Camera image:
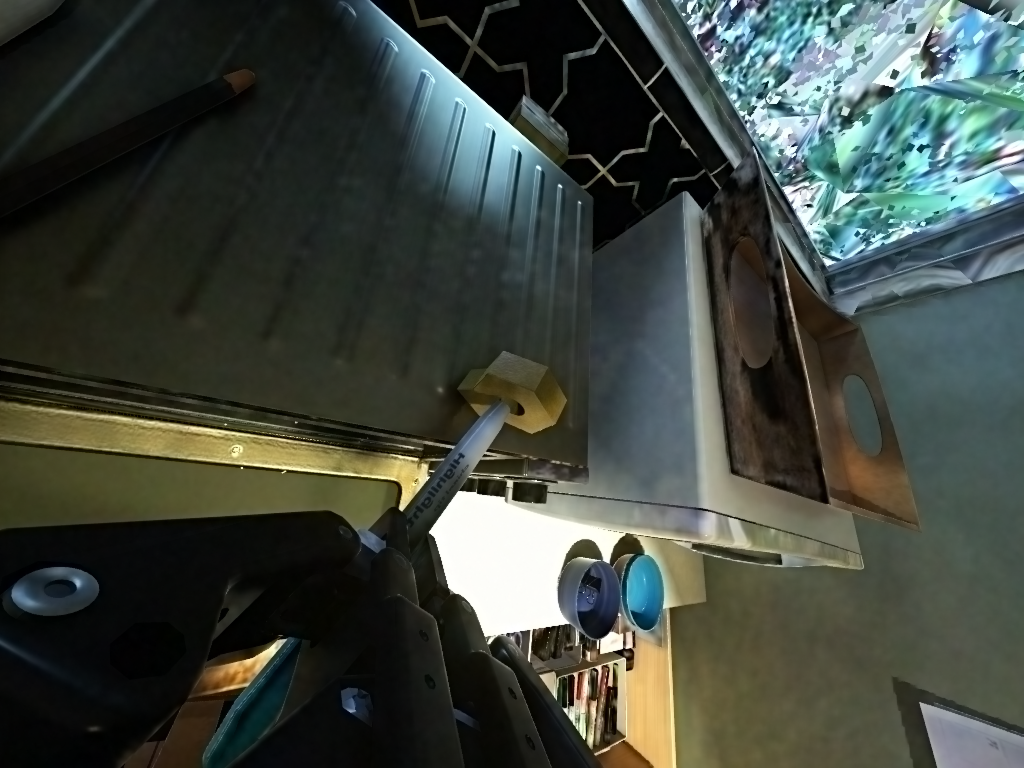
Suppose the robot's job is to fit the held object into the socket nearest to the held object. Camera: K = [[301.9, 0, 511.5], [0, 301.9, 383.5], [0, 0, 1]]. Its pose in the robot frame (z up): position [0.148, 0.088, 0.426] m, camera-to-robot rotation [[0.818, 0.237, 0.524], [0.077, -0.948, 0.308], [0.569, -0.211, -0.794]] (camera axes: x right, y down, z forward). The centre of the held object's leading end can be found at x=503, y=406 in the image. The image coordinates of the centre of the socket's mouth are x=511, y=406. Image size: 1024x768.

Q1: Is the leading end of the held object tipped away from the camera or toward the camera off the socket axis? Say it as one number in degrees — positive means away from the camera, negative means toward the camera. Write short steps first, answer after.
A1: If it were straight, the held object would be seen about 63° from end-on
It's seen about 63° from end-on
Its back end leans 63 - 63 = 0°
Answer: 0
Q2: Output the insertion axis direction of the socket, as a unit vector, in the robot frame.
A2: [0.47, 0.88, 0.00]
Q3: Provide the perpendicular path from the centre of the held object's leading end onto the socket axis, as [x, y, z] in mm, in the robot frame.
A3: [4.2, -2.2, -0.9]
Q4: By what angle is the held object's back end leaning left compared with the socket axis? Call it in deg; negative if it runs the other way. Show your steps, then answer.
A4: Leading end at x=503, y=406
50 mm back along its center line: x=443, y=484
If it were straight, that would be at x=451, y=490
The difference has a component of 9.8 px left
At about 2.21 px/mm, that's 9.8 / 2.21 = 4.4 mm
Its back end leans asin(4.4 / 50) = 5° that way, so its leading end points right
Answer: 5
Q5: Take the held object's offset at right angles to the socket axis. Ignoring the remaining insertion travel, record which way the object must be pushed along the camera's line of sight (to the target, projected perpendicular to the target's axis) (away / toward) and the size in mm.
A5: Away, 2.8 mm
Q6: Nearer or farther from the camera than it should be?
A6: nearer
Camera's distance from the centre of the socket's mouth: 16.8 cm
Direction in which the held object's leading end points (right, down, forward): [0.53, -0.67, 0.52]
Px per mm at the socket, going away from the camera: 0.8
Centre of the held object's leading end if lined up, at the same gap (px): x=508, y=412
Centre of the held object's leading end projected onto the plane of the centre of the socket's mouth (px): x=506, y=400
